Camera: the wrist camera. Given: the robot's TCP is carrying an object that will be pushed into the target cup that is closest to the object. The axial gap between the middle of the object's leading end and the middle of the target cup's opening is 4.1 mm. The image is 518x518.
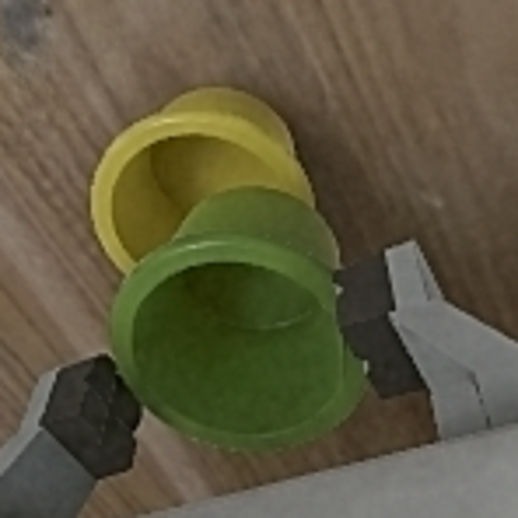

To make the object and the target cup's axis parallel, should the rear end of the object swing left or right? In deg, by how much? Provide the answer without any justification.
2 degrees right
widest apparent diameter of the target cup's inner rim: 183 px
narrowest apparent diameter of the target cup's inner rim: 156 px
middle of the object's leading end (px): (255, 260)
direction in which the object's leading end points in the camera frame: [0.20, -0.44, 0.88]
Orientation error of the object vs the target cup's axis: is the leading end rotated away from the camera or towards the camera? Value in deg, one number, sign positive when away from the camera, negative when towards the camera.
3
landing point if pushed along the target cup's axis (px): (257, 251)
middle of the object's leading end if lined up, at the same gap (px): (196, 228)
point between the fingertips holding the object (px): (229, 331)
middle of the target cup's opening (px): (199, 220)
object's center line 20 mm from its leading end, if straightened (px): (246, 311)
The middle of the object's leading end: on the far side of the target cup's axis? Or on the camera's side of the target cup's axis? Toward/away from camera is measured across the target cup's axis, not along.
far side
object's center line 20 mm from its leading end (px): (245, 307)
